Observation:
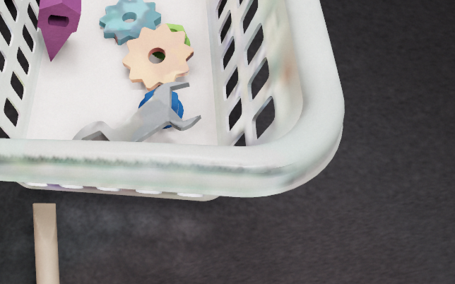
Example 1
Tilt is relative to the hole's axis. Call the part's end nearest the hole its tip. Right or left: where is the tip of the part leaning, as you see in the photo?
left

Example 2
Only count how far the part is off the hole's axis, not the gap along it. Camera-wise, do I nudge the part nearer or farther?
farther

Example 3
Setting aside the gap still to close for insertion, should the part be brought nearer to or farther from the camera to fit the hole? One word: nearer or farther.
farther

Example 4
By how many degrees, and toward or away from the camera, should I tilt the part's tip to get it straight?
2.7 degrees, toward the camera.

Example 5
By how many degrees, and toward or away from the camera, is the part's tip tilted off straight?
2.7 degrees, away from the camera.

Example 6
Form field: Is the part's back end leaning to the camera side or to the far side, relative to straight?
The back end leans 2.7° to the camera side.
